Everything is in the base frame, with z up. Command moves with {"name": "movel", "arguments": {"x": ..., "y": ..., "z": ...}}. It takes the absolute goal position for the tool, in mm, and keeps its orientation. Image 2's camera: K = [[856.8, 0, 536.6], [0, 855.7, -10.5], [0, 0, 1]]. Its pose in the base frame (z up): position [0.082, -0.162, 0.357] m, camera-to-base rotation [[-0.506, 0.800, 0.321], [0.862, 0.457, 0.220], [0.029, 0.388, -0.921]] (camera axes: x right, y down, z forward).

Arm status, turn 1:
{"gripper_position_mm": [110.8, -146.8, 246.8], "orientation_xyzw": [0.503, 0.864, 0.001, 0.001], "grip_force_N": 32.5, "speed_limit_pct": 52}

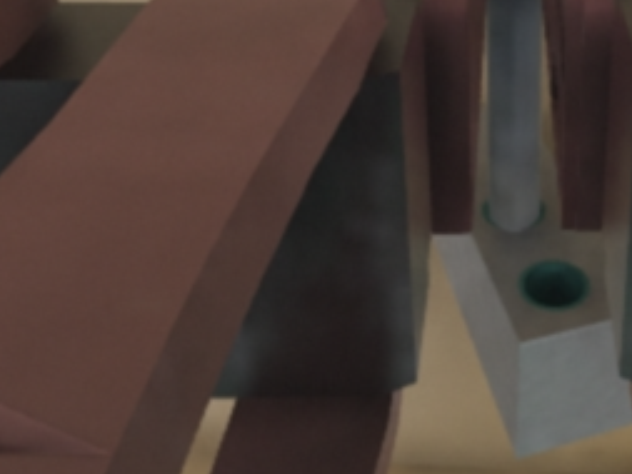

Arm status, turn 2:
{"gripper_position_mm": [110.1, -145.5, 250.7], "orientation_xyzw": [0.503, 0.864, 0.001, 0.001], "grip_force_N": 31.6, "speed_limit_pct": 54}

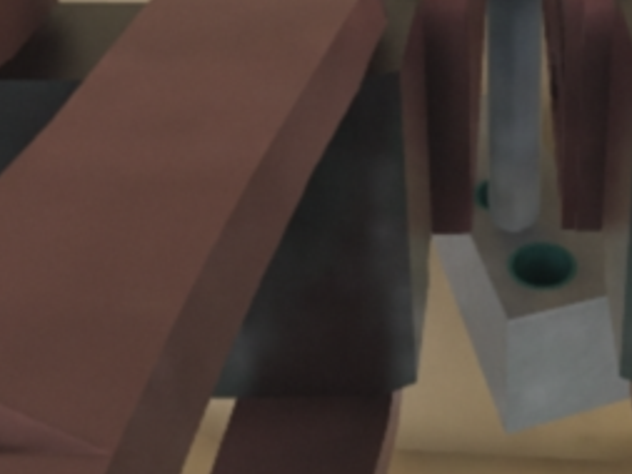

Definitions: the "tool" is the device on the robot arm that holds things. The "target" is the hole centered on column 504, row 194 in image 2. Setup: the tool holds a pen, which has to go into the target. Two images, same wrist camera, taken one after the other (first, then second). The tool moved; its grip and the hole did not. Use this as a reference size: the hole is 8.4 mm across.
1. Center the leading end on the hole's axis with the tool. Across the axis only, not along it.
{"name": "movel", "arguments": {"x": 110.8, "y": -146.8, "z": 243.9}}
